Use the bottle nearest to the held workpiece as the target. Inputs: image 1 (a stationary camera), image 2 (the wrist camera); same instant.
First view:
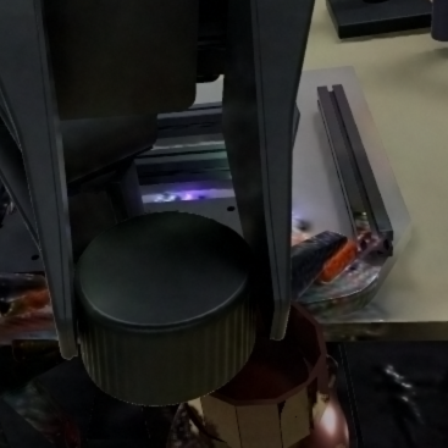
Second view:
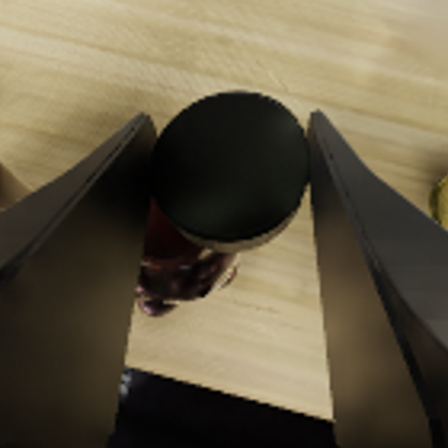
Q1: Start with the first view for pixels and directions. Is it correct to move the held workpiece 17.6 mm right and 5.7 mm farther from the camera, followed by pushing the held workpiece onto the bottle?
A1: Not yet. Tilt the held workpiece's upper end 7° left, pivoting on its lower end. Then make that move, and slide it straight on.
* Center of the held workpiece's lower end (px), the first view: (169, 339)
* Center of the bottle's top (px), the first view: (251, 344)
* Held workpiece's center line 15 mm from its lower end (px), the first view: (167, 285)
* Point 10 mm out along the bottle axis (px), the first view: (246, 313)
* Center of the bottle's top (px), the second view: (165, 204)
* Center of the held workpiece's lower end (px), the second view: (231, 179)
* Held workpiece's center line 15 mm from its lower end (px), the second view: (227, 164)
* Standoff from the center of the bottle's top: 11.5 mm
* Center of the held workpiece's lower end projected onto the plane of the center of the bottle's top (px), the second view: (229, 189)
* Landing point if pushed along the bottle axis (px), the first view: (177, 375)
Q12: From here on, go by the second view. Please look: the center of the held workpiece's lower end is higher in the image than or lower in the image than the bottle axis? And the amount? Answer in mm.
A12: 4.4 mm higher
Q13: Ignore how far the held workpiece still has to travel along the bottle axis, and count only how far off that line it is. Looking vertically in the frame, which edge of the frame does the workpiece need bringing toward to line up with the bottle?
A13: The bottom edge
